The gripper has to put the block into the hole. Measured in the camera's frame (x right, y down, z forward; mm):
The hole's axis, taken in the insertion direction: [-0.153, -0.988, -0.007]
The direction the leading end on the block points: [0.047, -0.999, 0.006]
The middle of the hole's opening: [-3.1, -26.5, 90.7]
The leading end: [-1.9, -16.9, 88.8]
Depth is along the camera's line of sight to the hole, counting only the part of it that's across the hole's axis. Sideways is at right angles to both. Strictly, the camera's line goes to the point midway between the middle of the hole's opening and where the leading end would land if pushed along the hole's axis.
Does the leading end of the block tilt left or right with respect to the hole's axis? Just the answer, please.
Right
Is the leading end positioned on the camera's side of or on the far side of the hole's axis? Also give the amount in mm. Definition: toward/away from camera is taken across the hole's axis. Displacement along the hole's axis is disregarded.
2.0 mm to the camera's side
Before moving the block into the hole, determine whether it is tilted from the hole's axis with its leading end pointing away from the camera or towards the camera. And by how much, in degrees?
1° away
